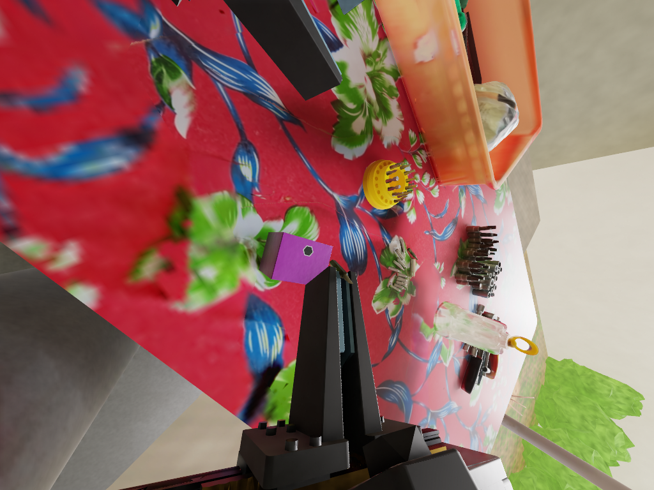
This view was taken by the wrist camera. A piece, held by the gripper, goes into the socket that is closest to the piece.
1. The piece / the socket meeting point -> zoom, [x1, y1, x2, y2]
[280, 200, 380, 300]
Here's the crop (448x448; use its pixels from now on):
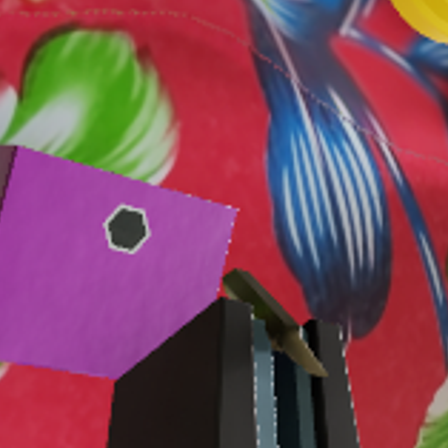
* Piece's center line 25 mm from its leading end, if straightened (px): (357, 310)
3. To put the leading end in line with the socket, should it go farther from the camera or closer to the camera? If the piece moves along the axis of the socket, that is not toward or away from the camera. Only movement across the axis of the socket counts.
Closer
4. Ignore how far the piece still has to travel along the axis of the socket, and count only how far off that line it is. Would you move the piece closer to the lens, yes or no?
Yes
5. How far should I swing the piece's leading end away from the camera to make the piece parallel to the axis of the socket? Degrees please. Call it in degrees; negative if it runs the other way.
-6
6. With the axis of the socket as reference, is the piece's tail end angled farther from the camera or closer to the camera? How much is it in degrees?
Closer, 6 deg
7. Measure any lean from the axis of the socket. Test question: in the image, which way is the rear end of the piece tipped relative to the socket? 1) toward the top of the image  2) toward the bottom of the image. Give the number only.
2
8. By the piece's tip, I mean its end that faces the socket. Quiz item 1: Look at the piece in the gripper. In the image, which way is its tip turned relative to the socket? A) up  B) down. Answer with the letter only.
A
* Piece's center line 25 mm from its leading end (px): (318, 373)
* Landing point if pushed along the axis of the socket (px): (134, 256)
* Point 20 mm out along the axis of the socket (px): (186, 240)
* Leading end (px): (236, 280)
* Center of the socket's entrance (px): (127, 229)
